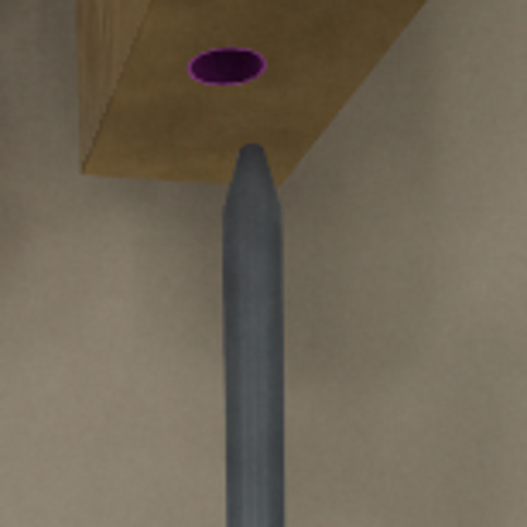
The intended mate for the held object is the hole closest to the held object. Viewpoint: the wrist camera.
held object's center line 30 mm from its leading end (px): (255, 474)
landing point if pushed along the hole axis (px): (251, 73)
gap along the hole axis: 6.3 mm
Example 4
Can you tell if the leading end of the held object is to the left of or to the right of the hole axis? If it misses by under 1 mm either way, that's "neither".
right
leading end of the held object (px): (251, 146)
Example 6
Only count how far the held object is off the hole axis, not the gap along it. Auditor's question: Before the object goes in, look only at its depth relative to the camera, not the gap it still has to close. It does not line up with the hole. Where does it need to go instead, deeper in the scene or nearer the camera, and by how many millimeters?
Nearer the camera, 1.6 mm
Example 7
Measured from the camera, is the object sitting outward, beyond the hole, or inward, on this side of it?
Outward
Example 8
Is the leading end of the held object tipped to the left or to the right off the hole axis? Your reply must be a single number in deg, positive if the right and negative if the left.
-1
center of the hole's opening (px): (226, 67)
